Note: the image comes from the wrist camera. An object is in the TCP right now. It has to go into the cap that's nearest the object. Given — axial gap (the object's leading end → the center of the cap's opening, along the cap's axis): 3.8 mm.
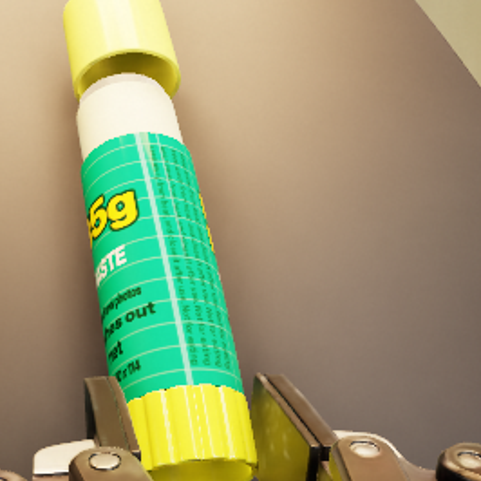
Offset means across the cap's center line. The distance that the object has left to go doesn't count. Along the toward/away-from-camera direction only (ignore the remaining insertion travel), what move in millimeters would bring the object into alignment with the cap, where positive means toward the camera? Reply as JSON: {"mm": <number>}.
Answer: {"mm": 2.9}

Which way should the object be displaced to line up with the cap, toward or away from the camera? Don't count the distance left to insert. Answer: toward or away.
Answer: toward

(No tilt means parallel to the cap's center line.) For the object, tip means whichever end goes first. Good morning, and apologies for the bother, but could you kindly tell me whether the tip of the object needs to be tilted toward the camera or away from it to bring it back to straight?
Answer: Toward

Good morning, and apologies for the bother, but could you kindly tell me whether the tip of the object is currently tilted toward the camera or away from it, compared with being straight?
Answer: Away
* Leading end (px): (122, 103)
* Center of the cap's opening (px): (127, 85)
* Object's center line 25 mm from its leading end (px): (136, 170)
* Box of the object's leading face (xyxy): [78, 71, 166, 132]
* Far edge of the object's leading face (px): (128, 131)
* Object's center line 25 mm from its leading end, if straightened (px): (136, 174)
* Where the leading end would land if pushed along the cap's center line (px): (120, 93)
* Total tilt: 4 deg
